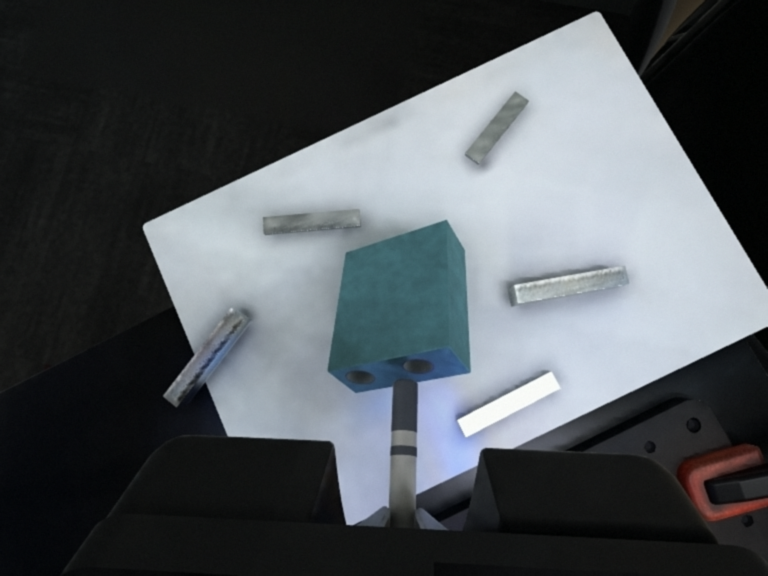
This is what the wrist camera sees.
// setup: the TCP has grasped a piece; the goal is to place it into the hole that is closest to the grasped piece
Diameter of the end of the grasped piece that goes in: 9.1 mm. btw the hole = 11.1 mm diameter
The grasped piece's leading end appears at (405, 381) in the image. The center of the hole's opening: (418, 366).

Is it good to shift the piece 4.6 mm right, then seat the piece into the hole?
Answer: No. Swing the piece's tail end 9.7° toward the camera, pivoting on its leading end. Then make that move, and guide it straight in.
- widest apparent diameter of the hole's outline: 30 px
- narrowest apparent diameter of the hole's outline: 14 px
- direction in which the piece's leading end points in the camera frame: [0.05, -0.89, 0.46]
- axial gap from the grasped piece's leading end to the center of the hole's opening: 6.6 mm
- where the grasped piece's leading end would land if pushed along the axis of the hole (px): (406, 365)
